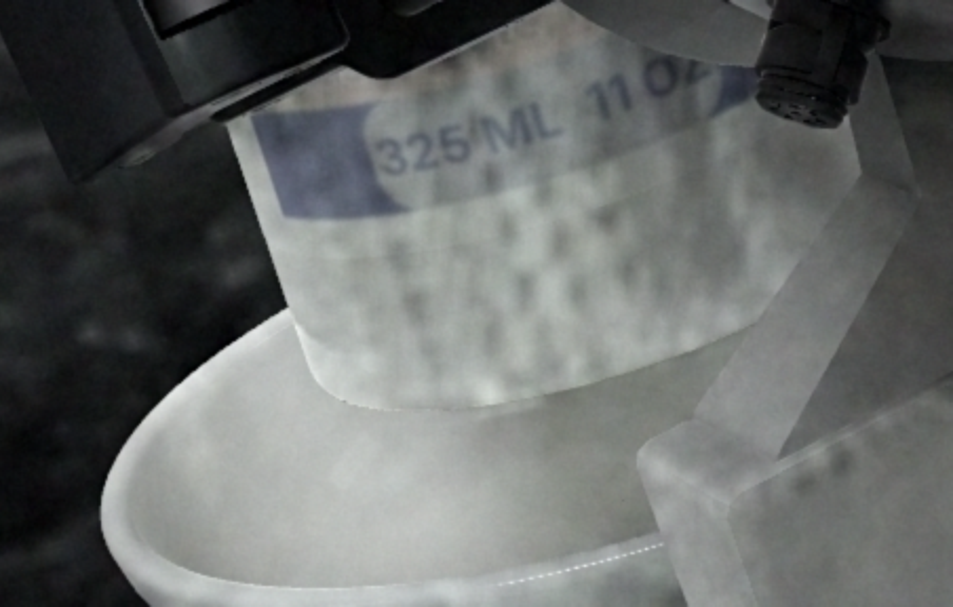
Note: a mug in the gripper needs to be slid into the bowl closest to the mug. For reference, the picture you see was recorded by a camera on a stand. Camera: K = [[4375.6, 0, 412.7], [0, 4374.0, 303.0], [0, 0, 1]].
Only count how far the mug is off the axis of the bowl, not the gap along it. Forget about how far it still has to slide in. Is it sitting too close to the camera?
No
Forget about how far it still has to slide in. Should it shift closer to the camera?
Yes
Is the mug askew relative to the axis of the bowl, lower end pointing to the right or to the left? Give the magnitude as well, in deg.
0 deg
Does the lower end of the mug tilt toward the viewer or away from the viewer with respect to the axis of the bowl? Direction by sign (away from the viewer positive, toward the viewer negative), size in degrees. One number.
-2
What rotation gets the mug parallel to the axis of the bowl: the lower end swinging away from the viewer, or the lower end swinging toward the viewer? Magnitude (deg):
2 deg away
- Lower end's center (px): (606, 286)
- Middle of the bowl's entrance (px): (609, 341)
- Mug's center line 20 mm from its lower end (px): (561, 147)
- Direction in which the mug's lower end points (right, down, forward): [0.30, 0.91, 0.28]
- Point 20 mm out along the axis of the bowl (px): (565, 202)
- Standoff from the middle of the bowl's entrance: 3.9 mm
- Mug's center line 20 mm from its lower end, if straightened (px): (563, 148)
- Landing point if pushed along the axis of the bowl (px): (614, 312)
